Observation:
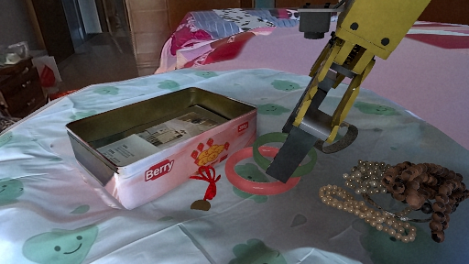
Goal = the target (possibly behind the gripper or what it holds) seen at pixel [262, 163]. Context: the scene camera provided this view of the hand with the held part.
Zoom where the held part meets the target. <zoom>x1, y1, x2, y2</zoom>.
<zoom>150, 44, 370, 264</zoom>
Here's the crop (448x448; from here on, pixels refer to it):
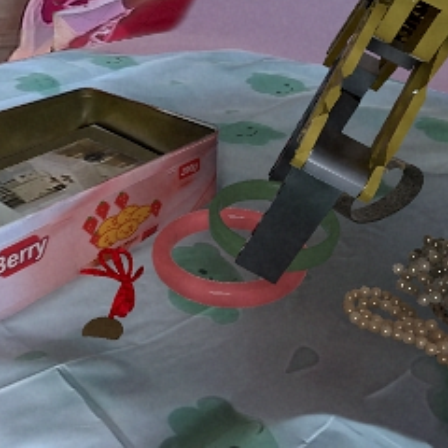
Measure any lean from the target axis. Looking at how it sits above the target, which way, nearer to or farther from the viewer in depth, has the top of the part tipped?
Toward the viewer
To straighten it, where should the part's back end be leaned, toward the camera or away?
It should be leaned away from the camera.
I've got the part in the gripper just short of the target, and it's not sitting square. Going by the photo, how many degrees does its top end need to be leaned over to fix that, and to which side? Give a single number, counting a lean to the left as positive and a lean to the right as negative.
7°
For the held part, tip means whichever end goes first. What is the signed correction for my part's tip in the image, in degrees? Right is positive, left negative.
7°
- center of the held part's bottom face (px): [271, 231]
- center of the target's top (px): [229, 243]
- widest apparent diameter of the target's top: 151 px
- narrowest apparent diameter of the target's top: 83 px
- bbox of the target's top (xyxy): [155, 206, 305, 289]
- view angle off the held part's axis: 55 degrees
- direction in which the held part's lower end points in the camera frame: [-0.09, 0.85, 0.52]
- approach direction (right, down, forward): [0.02, 0.89, 0.45]
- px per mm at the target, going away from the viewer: 1.0
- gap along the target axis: 7.4 mm
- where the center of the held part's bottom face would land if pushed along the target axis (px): [270, 243]
